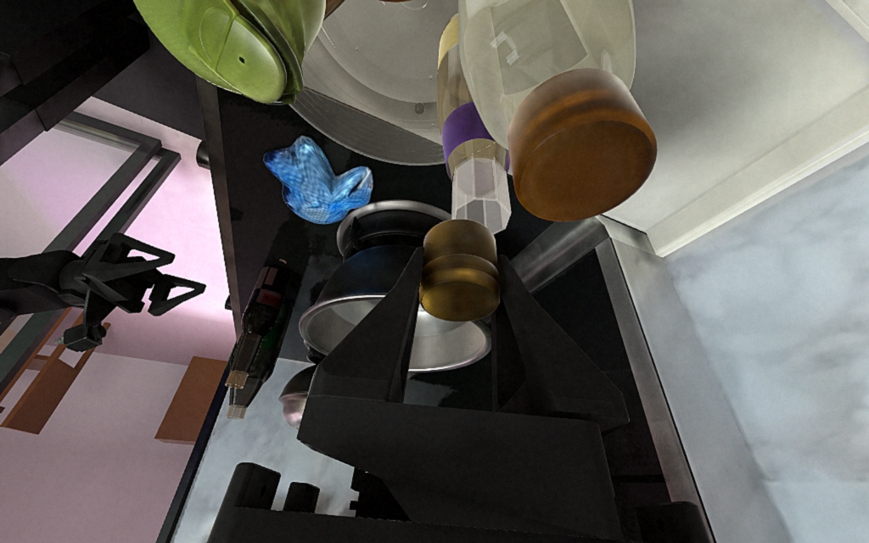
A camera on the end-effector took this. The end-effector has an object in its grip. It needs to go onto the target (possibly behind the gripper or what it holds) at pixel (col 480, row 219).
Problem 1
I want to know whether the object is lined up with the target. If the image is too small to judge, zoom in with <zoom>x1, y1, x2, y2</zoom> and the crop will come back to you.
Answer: <zoom>400, 160, 570, 330</zoom>
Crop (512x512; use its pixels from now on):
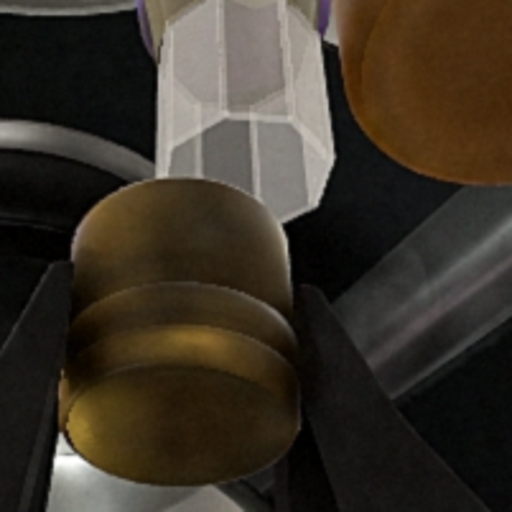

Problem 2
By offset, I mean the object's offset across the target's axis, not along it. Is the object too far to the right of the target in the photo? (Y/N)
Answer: N

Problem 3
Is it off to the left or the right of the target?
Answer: left

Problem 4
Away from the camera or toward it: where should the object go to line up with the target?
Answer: Toward it

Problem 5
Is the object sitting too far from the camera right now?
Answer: Yes

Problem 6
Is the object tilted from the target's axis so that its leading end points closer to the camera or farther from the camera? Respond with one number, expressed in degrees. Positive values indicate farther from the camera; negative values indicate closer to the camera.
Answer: 3

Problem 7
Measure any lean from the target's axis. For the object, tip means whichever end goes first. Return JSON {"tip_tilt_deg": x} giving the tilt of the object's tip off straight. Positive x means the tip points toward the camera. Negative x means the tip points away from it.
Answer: {"tip_tilt_deg": -3}
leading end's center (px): [178, 253]
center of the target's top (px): [243, 177]
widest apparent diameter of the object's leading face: 215 px
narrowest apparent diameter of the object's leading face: 146 px
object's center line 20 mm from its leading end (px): [178, 355]
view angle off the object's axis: 48 degrees
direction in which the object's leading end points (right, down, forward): [0.05, -0.79, 0.61]
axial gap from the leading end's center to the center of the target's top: 10.2 mm
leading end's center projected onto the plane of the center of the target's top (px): [178, 204]
